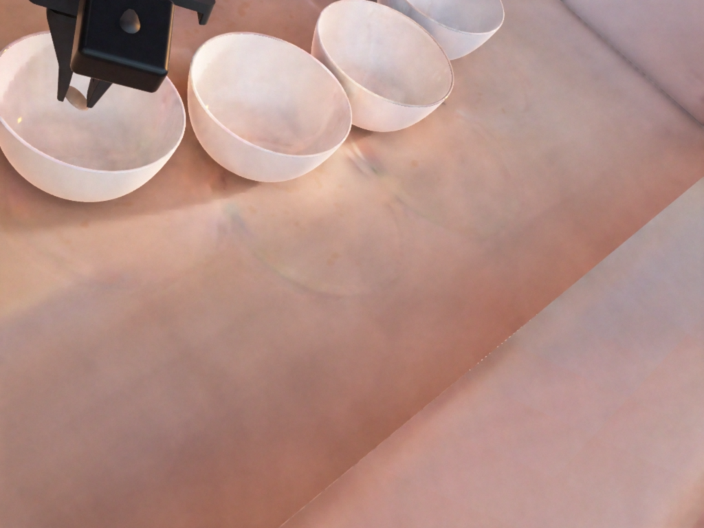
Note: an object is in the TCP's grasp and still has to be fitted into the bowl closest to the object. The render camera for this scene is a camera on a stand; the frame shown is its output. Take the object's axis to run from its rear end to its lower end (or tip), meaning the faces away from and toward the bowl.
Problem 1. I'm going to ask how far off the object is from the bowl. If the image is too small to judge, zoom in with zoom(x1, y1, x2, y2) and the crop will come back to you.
zoom(0, 0, 320, 320)
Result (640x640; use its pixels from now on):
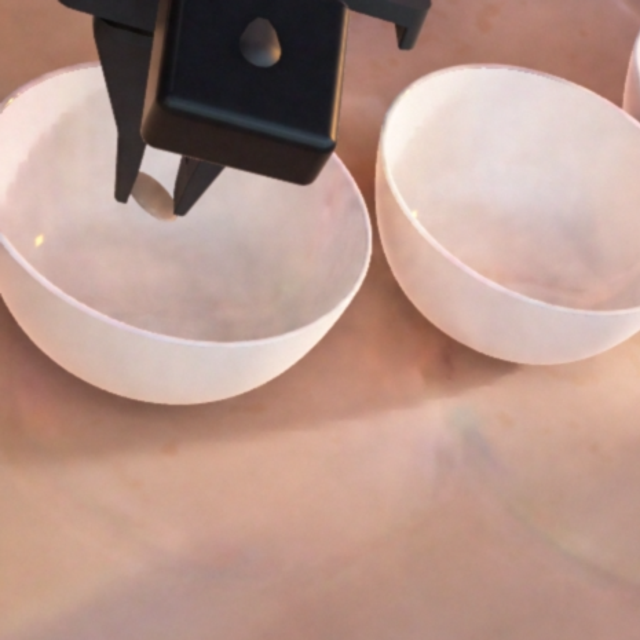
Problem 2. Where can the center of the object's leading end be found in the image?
(150, 199)
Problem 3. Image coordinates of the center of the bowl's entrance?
(182, 197)
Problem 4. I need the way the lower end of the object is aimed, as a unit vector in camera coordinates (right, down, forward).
[-0.50, 0.57, 0.65]
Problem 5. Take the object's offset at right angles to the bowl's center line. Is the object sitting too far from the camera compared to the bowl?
No
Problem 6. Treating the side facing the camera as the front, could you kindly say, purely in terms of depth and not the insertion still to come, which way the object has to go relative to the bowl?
Toward the back
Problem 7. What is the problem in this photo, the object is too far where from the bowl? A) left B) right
A
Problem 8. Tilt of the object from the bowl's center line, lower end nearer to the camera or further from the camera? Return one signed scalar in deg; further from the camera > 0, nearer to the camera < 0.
-1
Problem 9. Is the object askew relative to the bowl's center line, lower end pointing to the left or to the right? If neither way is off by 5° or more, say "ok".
left
